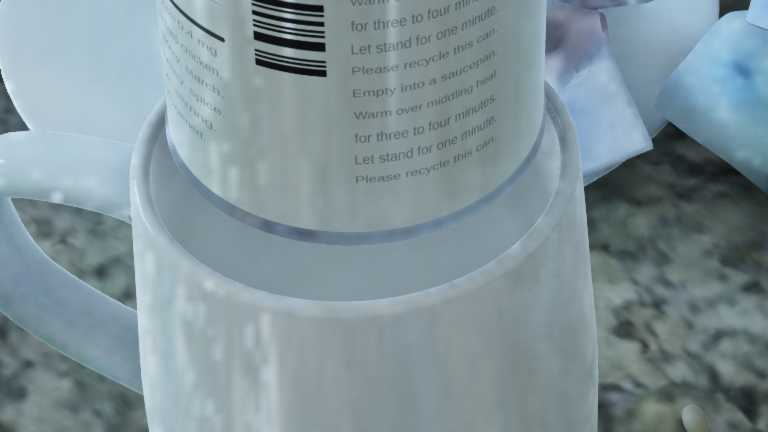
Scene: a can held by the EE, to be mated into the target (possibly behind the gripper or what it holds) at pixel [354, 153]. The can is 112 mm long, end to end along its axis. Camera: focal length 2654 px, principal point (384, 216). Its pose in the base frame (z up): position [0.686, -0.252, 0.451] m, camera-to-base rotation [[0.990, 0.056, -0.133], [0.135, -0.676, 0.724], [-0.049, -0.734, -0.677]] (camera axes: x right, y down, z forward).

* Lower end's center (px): (355, 114)
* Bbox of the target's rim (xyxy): [147, 24, 562, 299]
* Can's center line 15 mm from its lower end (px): (353, 56)
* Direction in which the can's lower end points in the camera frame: [0.02, 0.72, 0.69]
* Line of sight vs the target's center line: 49°
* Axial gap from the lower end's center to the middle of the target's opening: 0.39 cm
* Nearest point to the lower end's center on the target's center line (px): (353, 138)
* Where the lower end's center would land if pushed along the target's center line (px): (357, 129)
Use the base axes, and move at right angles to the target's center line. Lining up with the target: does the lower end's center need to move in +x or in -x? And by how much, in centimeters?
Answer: 0.05 cm +x
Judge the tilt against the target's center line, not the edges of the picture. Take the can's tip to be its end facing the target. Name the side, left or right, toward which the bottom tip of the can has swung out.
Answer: left
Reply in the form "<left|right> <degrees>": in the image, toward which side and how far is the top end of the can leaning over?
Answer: right 2
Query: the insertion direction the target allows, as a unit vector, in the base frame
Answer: [0.00, 0.00, -1.00]
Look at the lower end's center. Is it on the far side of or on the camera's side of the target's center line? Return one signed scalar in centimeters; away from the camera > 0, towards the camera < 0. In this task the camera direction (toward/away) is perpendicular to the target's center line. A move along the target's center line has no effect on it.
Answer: 0.72
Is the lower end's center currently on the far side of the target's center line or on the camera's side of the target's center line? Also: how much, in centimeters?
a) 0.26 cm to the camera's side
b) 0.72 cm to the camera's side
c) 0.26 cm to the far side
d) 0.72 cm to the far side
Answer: d
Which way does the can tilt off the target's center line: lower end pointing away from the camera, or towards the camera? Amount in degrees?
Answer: 1° away
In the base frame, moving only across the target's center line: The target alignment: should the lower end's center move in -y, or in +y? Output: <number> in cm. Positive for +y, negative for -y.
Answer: -0.72
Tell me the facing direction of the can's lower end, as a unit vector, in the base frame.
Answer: [-0.03, 0.01, -1.00]
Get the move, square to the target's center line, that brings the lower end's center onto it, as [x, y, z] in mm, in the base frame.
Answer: [0.5, -7.2, 0.0]
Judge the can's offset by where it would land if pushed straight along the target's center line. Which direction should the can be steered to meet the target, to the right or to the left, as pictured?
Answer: It should be steered to the left.
